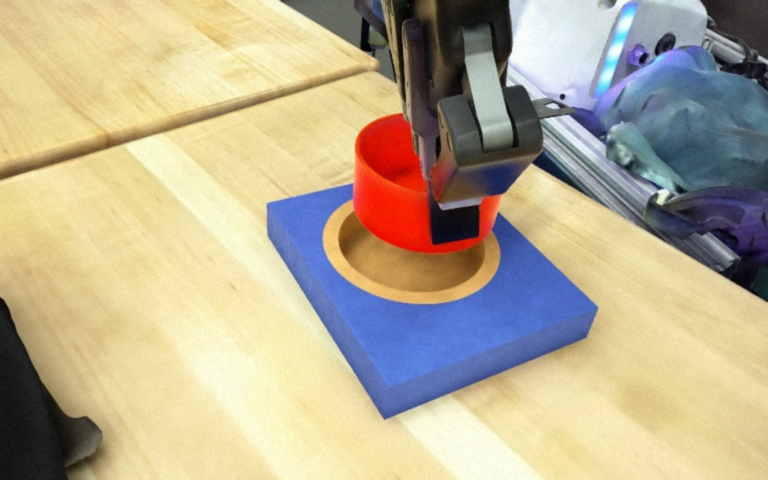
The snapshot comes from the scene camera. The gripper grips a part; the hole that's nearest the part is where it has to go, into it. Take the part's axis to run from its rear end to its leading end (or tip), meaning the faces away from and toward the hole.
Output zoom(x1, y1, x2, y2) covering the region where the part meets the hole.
zoom(280, 140, 590, 450)
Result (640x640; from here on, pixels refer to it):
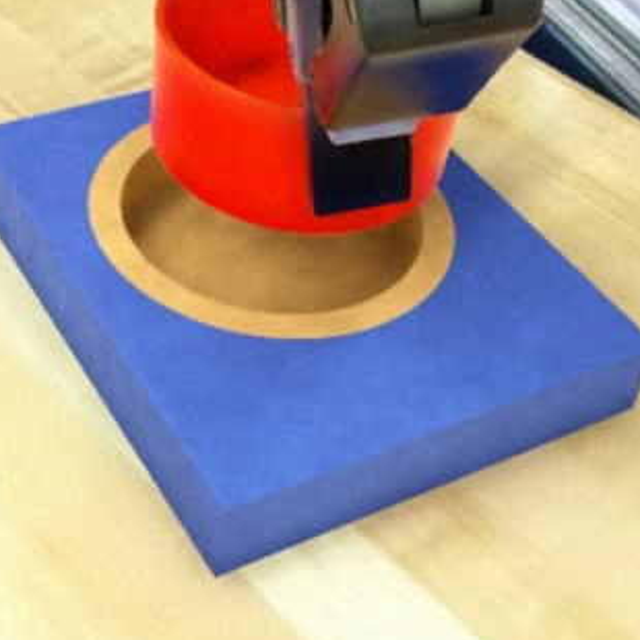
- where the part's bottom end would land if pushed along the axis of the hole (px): [290, 179]
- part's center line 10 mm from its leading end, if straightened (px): [301, 111]
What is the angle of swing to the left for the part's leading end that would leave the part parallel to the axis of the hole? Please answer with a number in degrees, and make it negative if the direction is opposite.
0
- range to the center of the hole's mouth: 33.7 cm
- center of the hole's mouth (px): [272, 208]
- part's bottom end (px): [296, 145]
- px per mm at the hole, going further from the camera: 2.6
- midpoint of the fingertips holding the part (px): [354, 183]
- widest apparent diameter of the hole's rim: 305 px
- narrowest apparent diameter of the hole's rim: 190 px
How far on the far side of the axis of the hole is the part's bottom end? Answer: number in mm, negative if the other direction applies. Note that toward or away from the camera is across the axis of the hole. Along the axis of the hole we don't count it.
12.6
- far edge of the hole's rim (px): [286, 122]
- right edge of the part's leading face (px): [438, 168]
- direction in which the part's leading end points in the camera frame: [-0.10, 0.77, 0.63]
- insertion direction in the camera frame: [-0.09, 0.77, 0.63]
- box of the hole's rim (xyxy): [120, 120, 422, 313]
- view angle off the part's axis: 54°
